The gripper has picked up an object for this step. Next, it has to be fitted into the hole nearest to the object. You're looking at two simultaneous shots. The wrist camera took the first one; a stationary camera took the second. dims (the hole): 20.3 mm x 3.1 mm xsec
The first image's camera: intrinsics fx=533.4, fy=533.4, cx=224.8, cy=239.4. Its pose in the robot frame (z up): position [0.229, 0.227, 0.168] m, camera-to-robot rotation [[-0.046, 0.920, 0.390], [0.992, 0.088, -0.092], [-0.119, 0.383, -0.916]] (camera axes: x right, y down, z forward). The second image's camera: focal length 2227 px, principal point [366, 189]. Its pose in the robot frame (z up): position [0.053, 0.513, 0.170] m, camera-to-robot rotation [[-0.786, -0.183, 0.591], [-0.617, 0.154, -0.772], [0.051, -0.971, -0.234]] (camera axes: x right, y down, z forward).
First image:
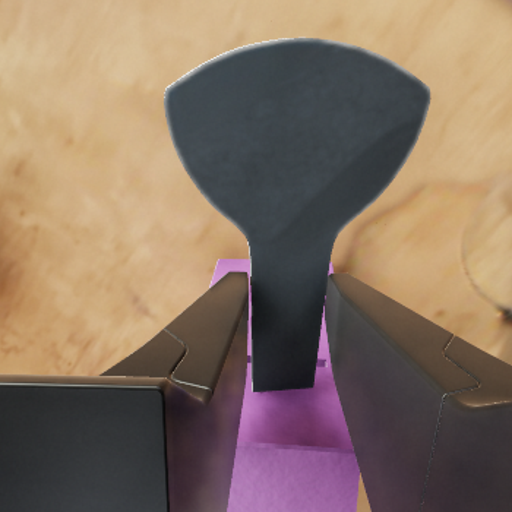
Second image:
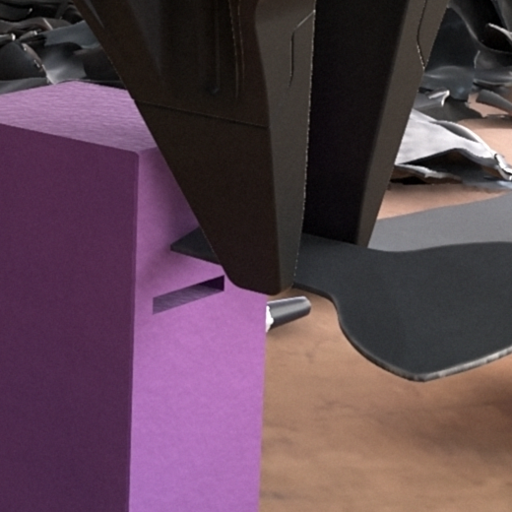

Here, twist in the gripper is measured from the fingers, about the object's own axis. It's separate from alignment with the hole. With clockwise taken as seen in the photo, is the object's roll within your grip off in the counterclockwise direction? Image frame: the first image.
Yes
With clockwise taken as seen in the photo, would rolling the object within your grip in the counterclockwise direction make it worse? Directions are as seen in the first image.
Yes
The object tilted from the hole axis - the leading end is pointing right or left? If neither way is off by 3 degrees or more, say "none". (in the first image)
none
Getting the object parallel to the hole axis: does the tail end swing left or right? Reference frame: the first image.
left
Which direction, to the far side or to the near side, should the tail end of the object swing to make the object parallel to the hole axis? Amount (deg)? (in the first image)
1 degree to the near side
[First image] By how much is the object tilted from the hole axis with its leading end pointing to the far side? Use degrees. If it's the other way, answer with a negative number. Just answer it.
-1
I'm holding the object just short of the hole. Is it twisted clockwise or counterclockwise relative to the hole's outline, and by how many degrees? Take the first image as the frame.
Counterclockwise, 13 degrees.
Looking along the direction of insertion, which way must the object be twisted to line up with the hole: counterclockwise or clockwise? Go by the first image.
clockwise
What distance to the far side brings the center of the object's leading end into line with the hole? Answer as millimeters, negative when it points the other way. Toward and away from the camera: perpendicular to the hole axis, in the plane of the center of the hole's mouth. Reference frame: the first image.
11.5
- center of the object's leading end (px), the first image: [282, 388]
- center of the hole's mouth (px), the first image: [283, 361]
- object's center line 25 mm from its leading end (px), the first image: [288, 288]
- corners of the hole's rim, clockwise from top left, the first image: [242, 355], [326, 359], [326, 367], [241, 362]
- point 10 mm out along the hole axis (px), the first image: [284, 325]
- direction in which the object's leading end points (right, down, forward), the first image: [-0.01, 0.93, 0.37]
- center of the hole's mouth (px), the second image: [189, 294]
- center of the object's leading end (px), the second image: [195, 232]
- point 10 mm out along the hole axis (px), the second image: [234, 305]
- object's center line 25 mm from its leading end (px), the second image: [308, 261]
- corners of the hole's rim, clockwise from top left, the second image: [152, 297], [224, 274], [224, 291], [152, 315]
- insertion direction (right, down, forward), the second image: [-0.83, -0.17, 0.53]
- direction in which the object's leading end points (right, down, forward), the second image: [-0.81, -0.19, 0.56]
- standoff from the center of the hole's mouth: 0.7 mm
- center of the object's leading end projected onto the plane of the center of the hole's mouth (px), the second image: [191, 231]
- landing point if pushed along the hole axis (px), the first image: [282, 391]
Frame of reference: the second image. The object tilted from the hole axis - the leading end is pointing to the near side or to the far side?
far side
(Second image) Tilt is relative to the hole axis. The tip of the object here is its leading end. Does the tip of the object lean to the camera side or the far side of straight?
It leans to the far side, by 2°.
